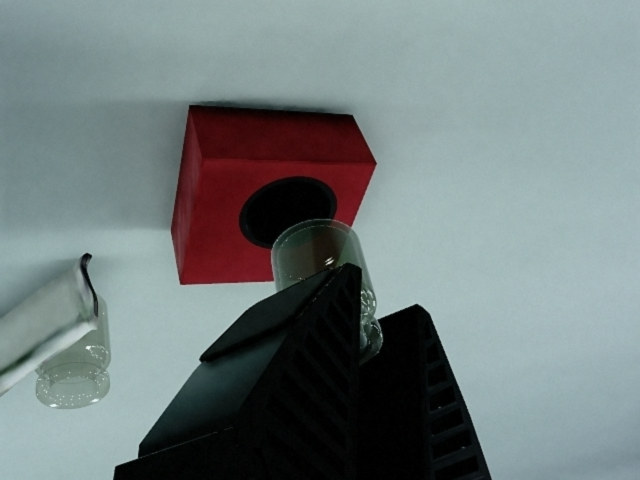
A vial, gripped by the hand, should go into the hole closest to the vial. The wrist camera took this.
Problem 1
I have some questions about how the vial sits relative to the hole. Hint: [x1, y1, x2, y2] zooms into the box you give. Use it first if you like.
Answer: [210, 120, 430, 340]
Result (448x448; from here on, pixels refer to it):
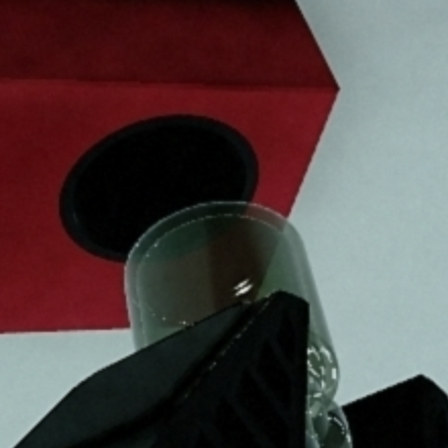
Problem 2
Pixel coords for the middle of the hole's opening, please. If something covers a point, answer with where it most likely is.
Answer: (160, 192)
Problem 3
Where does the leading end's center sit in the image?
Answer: (214, 265)
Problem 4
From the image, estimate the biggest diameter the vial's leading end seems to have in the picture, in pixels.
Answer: 184 px
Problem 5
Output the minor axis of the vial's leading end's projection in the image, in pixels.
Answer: 125 px
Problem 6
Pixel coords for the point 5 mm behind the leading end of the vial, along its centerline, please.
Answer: (221, 296)
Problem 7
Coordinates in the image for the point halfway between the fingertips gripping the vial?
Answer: (267, 391)
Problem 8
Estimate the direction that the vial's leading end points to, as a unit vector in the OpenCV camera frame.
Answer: [-0.16, -0.70, 0.69]
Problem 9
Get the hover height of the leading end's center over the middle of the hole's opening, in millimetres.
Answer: 16.3 mm
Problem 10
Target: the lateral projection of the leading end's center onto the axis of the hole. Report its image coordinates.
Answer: (192, 287)
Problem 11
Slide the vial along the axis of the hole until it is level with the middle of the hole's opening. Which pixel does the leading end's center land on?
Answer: (180, 171)
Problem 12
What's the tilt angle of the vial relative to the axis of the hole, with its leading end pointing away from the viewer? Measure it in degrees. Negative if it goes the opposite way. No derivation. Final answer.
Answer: +4
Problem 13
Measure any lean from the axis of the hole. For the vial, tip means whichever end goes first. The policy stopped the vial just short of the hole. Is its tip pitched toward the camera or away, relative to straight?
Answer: Its tip is pitched away from the camera.
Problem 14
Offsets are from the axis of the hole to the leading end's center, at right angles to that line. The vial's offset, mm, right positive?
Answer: 3.3 mm
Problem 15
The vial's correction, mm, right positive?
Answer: -3.3 mm
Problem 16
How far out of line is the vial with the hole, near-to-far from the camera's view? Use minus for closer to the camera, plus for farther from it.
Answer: -2.5 mm
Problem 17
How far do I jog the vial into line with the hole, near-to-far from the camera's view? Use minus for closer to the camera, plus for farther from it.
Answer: +2.5 mm
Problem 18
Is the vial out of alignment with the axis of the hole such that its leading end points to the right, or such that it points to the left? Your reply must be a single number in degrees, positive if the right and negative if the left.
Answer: +6
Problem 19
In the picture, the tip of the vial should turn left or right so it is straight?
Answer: left
